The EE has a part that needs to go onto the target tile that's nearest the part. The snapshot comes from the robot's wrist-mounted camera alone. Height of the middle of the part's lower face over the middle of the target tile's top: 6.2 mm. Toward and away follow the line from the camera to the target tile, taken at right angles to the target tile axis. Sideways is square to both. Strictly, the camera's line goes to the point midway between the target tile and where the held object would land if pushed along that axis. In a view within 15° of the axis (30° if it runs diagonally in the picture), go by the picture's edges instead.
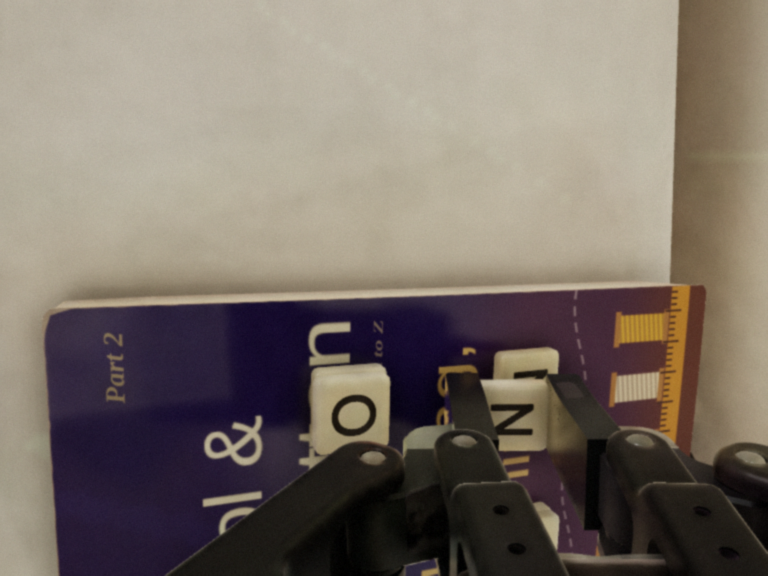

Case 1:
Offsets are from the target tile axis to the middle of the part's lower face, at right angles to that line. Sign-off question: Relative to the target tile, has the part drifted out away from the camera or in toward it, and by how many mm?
In toward the camera, 6.5 mm
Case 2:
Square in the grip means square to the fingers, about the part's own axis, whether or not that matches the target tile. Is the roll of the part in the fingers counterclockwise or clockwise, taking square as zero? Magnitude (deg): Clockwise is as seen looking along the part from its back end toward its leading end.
1° counterclockwise
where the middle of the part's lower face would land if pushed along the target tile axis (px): [497, 404]
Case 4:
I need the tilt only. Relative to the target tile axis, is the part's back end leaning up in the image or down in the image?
down
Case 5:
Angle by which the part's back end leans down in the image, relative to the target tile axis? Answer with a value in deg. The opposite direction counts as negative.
16
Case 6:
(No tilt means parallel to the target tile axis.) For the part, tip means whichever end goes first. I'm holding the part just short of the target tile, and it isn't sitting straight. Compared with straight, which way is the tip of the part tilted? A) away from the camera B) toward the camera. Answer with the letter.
A
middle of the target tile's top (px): [530, 385]
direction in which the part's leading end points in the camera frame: [0.03, -0.26, 0.97]
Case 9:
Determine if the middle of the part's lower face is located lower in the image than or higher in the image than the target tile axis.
lower
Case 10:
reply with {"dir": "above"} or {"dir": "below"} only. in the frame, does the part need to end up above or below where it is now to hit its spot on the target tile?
{"dir": "above"}
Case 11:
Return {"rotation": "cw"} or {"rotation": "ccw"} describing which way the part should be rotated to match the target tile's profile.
{"rotation": "cw"}
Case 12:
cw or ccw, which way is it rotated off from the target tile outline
ccw
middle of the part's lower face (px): [509, 412]
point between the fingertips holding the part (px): [509, 408]
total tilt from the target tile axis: 23°
